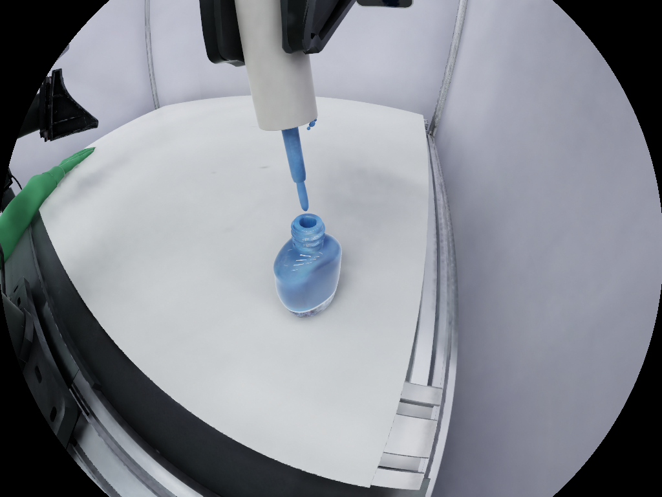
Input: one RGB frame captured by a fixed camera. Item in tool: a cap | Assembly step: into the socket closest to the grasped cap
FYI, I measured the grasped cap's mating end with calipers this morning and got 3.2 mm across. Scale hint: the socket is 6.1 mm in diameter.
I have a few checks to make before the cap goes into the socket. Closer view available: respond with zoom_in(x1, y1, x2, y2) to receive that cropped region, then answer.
zoom_in(250, 120, 380, 250)
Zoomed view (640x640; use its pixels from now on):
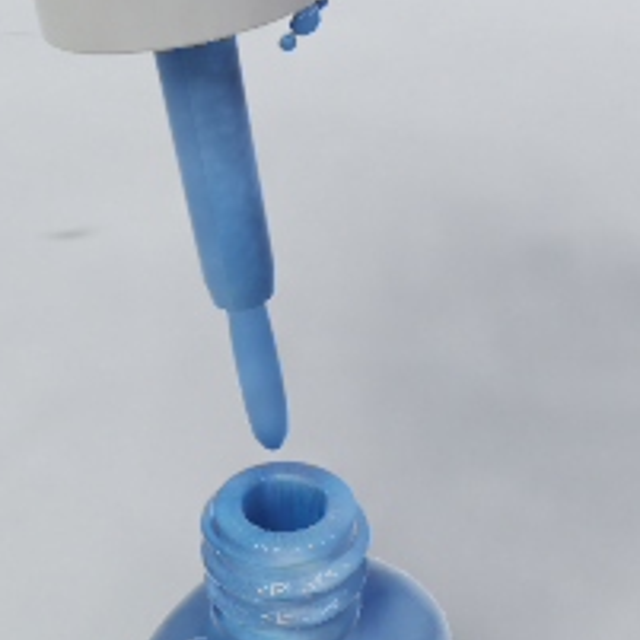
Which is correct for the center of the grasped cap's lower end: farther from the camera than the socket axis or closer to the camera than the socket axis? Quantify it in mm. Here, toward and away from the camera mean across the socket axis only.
farther, 3.2 mm
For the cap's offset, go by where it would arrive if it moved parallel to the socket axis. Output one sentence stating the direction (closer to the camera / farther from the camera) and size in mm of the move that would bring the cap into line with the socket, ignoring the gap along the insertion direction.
Move it 3.2 mm closer to the camera.
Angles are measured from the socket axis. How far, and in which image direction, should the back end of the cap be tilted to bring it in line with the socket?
8.3° to the right
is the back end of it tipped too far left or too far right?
left
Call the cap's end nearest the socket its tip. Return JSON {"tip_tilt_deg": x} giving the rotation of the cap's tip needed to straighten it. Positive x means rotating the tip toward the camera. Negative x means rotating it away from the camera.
{"tip_tilt_deg": 4.5}
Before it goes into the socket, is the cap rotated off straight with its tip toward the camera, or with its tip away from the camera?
It's rotated with its tip away from the camera.
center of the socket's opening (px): (284, 502)
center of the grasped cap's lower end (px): (273, 444)
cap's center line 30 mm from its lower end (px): (198, 66)
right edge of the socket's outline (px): (326, 501)
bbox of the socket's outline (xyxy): [242, 476, 326, 529]
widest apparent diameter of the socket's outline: 84 px
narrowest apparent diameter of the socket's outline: 53 px
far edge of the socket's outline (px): (283, 475)
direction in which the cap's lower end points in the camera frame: [0.08, 0.63, 0.78]
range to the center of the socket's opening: 8.3 cm
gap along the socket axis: 2.9 mm
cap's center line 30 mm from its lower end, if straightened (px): (273, 47)
